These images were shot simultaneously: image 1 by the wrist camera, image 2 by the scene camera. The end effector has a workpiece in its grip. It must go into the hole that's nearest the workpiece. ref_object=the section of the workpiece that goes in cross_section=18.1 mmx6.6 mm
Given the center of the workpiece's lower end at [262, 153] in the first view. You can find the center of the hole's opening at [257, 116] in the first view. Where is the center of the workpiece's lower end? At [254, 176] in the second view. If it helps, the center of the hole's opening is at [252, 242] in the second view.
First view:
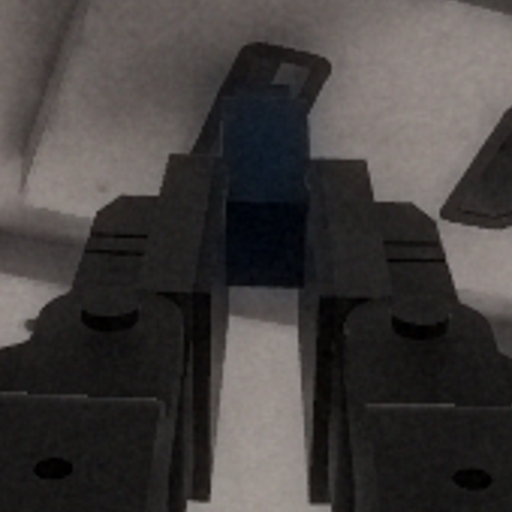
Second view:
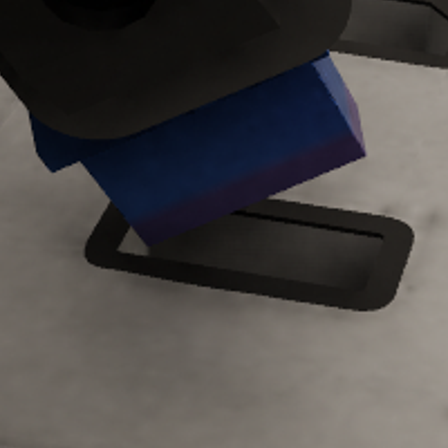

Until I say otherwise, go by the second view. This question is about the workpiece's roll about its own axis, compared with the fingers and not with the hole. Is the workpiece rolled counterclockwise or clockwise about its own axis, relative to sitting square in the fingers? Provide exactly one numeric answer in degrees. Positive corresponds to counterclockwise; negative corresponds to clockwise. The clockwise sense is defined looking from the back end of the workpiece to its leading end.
0.8
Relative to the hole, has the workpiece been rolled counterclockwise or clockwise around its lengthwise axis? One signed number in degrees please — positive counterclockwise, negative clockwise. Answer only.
18.3
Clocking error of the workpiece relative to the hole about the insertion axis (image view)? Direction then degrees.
CCW 18.3 deg
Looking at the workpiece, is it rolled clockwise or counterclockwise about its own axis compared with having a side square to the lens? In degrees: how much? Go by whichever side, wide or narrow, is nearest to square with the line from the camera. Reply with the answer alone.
16.8 degrees clockwise
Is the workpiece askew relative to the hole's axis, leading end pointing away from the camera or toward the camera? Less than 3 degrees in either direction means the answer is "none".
Away
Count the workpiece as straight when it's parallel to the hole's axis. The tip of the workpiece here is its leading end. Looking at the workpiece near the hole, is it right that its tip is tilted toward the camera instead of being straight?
No
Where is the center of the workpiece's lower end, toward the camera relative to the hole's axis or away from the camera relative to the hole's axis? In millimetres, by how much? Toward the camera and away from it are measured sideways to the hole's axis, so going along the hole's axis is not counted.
0 mm
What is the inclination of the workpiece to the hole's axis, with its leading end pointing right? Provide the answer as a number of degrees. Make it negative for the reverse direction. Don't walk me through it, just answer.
26.4
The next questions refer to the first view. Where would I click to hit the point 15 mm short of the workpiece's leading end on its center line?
[264, 200]
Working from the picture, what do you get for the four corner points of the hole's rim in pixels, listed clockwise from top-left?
[255, 55], [314, 68], [259, 173], [204, 161]
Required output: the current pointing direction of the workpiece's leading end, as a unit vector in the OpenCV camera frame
[-0.04, -0.31, 0.95]
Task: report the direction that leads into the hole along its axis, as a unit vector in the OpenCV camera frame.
[-0.07, -0.70, 0.71]
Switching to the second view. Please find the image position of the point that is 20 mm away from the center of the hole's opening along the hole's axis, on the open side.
[250, 17]
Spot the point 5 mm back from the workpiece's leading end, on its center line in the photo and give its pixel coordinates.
[223, 129]
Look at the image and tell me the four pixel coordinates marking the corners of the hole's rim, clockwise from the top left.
[145, 194], [386, 233], [365, 292], [112, 251]
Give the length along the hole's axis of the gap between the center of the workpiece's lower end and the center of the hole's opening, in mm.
6
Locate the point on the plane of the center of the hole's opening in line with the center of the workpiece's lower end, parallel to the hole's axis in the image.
[254, 239]
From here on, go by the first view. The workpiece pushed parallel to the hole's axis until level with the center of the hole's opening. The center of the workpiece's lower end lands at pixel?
[260, 117]
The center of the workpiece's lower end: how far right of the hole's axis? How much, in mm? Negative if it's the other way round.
0
